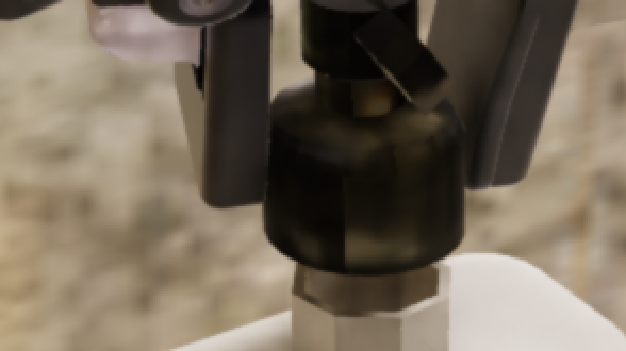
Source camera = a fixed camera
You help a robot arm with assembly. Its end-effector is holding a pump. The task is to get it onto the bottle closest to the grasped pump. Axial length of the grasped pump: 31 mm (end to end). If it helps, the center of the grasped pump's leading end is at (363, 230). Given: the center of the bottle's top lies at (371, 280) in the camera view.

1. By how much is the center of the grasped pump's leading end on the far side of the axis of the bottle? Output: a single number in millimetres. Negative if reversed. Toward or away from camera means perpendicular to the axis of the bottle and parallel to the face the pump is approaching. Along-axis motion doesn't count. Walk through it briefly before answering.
Leading end at (363, 230), bottle at (371, 280)
Gap along the axis ≈ 5.8 mm
Pushed straight on, it lands at (363, 274)
Its miss has a component of 6.2 px further from the camera
Scale that way ≈ 3.87 px/mm
Offset = 6.2 / 3.87 = 1.6 mm
Final answer: 1.6
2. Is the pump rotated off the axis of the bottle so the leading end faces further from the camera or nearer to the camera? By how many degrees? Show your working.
If it were straight, the pump would be seen about 64° from end-on
It's seen about 65° from end-on
Its back end leans 65 - 64 = 1° further from the camera, so its leading end points nearer to the camera
Final answer: 1° nearer
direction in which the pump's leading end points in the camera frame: [0.04, 0.87, 0.48]
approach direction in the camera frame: [0.03, 0.86, 0.51]
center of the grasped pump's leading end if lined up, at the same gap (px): (372, 236)
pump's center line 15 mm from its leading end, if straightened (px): (364, 112)
